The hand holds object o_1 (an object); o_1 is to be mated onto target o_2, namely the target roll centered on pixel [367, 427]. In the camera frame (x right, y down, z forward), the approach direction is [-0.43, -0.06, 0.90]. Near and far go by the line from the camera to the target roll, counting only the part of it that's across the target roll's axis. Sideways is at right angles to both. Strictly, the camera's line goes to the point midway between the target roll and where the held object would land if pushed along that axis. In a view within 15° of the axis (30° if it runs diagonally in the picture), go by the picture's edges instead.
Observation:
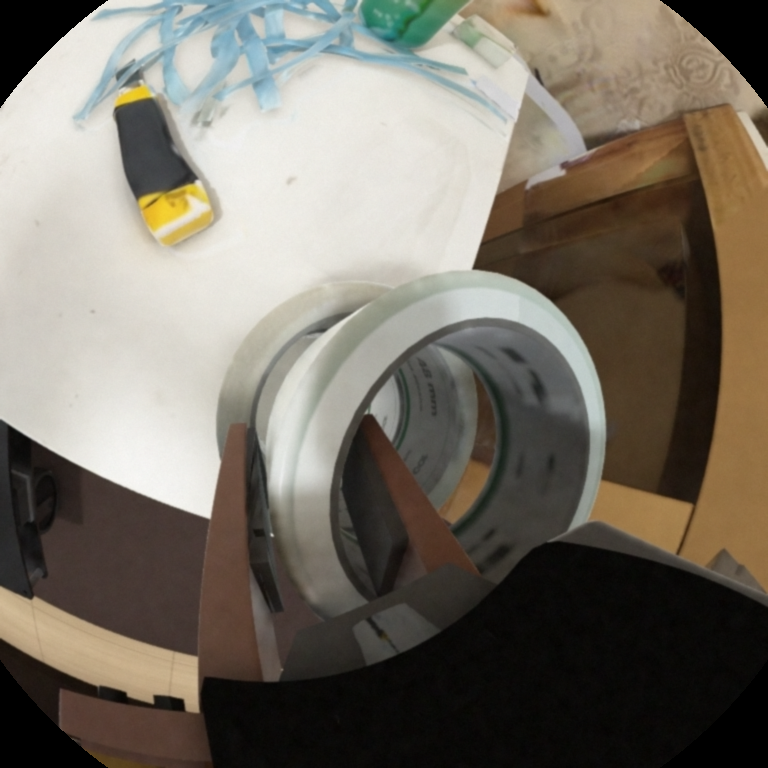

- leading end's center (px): (414, 450)
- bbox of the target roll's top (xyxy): [215, 280, 479, 556]
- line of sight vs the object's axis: 29°
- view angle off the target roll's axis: 25°
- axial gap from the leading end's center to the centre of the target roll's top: 8.8 mm
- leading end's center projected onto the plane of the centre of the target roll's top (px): (402, 444)
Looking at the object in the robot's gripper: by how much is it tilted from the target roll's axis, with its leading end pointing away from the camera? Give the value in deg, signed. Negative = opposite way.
5
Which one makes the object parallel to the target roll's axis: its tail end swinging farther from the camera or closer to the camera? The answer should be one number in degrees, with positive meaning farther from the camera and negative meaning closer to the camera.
5
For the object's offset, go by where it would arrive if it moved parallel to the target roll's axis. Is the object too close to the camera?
No.
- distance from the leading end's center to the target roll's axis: 16.6 mm
